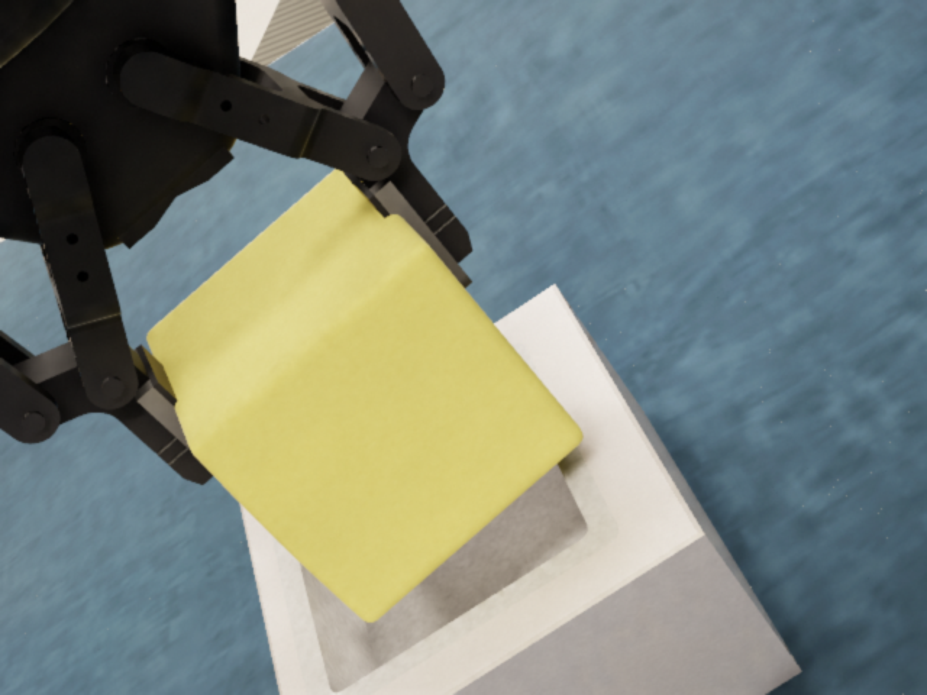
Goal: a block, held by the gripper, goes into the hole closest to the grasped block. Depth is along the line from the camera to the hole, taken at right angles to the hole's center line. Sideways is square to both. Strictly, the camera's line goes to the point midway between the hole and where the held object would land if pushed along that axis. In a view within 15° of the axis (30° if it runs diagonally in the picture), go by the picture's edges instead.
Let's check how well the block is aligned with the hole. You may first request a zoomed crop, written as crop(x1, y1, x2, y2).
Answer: crop(200, 125, 770, 695)
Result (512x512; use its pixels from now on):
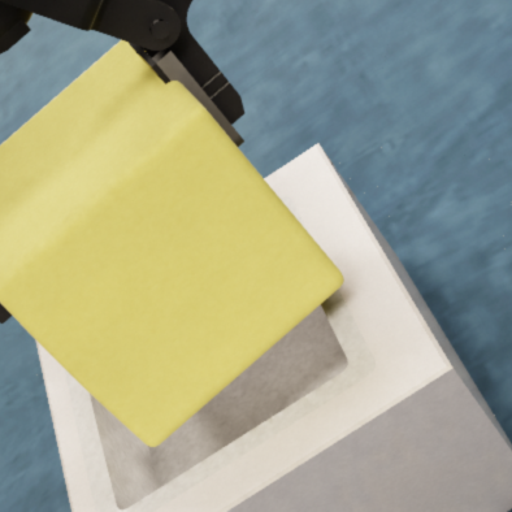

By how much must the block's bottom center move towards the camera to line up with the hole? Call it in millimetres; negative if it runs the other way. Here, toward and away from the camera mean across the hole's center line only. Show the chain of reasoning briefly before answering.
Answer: Bottom at [211, 313], hole at [202, 354]
Gap along the axis ≈ 4.9 mm
Pushed straight in, it lands at [219, 322]
Its miss has a component of 12.8 px away from the camera
Scale that way ≈ 2.14 px/mm
Offset = 12.8 / 2.14 = 6.0 mm
=> +6.0

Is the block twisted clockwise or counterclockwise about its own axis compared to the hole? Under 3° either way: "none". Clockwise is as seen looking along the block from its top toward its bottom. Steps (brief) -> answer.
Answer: Across its bottom, its midline runs from [121, 392] to [300, 233]
Matched to the hole, that would run from [117, 381] to [307, 242]
So it's rolled about 10° counterclockwise
=> counterclockwise

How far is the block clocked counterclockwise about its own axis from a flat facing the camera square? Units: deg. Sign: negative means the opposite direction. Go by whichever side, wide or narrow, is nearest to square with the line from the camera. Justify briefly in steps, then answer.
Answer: Across its bottom, its midline runs from [121, 392] to [300, 233]
Square to the camera, that would run from [123, 396] to [297, 230]
So it's rolled about 4° clockwise
=> -4

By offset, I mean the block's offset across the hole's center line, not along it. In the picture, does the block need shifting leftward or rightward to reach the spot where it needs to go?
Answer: It needs shifting leftward.

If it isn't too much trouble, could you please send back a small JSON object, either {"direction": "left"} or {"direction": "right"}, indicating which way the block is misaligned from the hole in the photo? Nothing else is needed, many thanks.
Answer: {"direction": "right"}

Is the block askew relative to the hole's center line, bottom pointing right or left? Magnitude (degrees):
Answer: 2° right

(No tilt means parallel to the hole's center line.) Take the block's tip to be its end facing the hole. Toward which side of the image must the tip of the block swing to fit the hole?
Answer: Left

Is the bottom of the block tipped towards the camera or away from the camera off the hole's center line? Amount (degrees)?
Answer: 5° towards
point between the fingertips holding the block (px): [127, 219]
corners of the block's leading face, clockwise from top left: [92, 338], [259, 190], [349, 283], [155, 455]
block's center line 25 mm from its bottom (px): [160, 259]
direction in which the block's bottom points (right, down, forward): [0.57, 0.65, 0.50]
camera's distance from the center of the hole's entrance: 40.5 cm
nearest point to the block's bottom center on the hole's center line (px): [193, 345]
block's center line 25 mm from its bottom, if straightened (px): [165, 259]
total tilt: 6°
